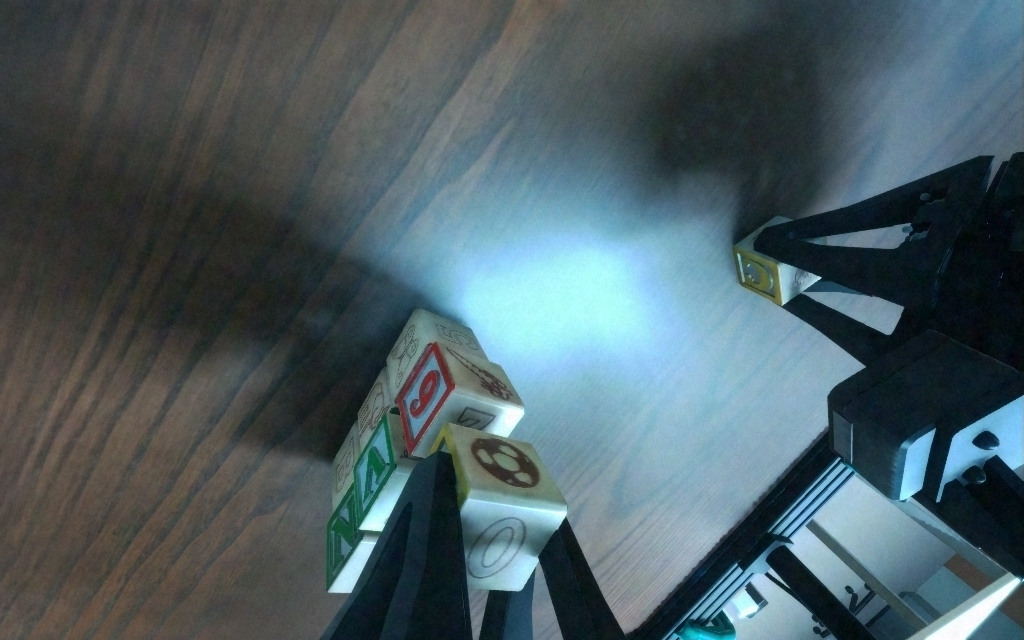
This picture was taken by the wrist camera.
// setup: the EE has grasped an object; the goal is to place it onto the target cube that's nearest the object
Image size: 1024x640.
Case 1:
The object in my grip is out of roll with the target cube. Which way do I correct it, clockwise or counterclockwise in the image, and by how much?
Clockwise, by 4°.
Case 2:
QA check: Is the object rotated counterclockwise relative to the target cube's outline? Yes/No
Yes
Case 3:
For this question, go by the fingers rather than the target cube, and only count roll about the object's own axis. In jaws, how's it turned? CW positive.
-4°
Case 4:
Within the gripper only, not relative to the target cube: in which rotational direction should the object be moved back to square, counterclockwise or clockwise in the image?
Clockwise
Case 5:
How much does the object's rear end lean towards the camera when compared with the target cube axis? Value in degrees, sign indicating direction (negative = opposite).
7
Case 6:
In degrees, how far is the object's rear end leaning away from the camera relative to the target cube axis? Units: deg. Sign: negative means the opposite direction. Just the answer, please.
-7
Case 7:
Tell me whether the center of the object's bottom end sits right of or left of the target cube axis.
Left
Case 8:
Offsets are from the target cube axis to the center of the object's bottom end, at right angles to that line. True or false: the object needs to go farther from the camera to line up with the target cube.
False
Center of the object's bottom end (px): (468, 470)
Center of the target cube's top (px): (470, 433)
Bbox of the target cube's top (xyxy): [408, 387, 527, 472]
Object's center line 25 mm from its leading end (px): (491, 532)
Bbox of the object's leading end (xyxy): [404, 419, 529, 514]
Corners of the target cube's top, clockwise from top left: (453, 387), (527, 411), (484, 472), (408, 457)
